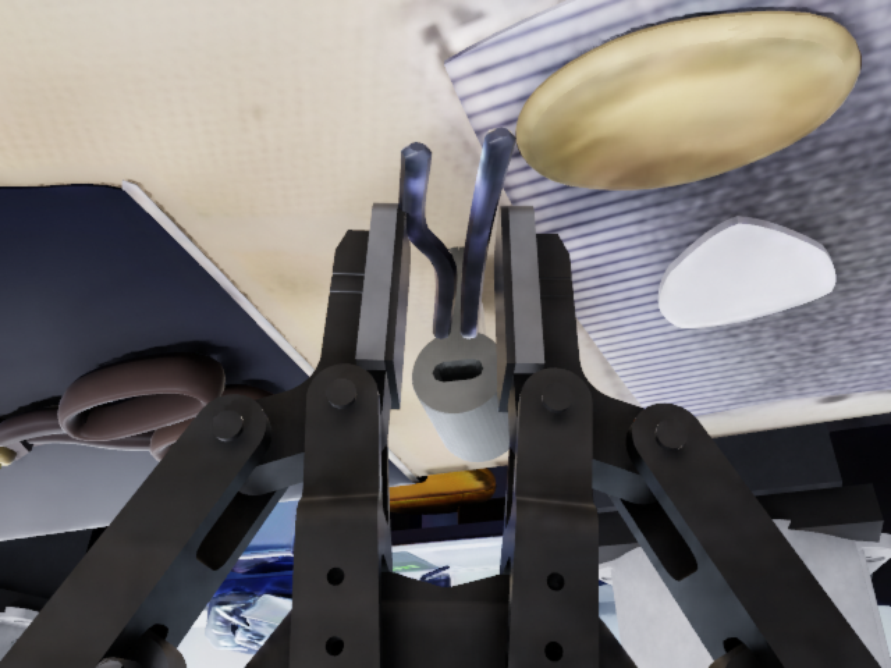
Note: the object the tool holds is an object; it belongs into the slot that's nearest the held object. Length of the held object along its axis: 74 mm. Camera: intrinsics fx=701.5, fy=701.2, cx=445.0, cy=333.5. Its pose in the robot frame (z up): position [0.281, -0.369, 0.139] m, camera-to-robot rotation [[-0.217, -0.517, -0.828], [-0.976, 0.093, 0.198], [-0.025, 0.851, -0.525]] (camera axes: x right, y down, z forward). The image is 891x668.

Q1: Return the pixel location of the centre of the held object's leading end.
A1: (454, 335)

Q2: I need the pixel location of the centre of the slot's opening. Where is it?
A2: (457, 370)

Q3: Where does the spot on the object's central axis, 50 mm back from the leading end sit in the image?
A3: (468, 218)

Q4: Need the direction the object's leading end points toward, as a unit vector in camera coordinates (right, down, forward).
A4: [-0.04, 0.48, 0.88]

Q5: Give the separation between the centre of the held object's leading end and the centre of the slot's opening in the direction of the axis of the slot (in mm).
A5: 13 mm

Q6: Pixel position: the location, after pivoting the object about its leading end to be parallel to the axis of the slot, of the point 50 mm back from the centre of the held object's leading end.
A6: (404, 210)

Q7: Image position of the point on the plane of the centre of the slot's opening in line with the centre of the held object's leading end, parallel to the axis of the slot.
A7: (464, 359)

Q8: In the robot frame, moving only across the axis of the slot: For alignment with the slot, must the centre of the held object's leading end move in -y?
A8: no

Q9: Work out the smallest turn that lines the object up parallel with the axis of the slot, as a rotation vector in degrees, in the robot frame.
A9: [0, 3, 15]

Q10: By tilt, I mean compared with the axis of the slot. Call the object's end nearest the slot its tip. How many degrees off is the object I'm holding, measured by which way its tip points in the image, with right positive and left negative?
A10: -13°

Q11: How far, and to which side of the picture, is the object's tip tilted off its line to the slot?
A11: 13° to the left

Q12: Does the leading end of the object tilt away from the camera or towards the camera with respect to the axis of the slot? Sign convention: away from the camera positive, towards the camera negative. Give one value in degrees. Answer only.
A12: 8

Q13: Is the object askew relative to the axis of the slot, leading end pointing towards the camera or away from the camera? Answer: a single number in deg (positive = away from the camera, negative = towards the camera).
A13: 8

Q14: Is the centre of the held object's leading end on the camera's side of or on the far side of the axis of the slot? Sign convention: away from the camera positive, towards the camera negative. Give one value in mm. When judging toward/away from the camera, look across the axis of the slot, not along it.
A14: 2

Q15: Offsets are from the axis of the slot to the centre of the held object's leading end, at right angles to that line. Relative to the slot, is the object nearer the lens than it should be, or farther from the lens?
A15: Farther

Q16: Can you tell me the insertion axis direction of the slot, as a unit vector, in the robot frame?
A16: [-1.00, 0.00, 0.00]
